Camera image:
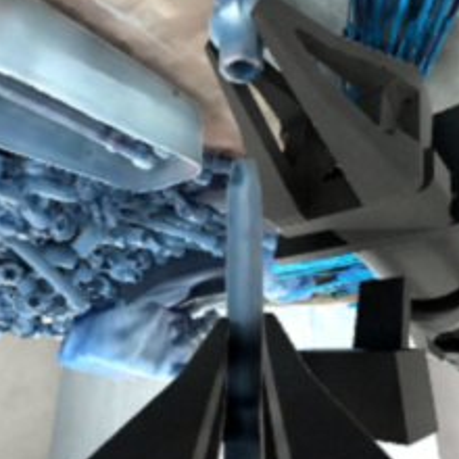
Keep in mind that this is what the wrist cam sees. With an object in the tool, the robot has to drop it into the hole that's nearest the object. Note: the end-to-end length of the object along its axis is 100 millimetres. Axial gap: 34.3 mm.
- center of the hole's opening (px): [241, 70]
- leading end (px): [243, 161]
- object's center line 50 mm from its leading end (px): [245, 332]
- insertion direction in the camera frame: [-0.01, -0.94, 0.35]
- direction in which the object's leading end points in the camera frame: [-0.01, -0.98, 0.22]
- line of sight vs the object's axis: 73°
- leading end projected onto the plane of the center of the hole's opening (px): [242, 69]
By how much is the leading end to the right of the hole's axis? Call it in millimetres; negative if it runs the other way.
0
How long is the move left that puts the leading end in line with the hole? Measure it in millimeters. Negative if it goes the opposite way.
0
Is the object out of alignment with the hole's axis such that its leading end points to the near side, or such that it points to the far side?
near side
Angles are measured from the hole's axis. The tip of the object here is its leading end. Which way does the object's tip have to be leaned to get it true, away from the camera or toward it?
Away
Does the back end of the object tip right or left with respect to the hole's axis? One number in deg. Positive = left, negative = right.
0
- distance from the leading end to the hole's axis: 1 mm
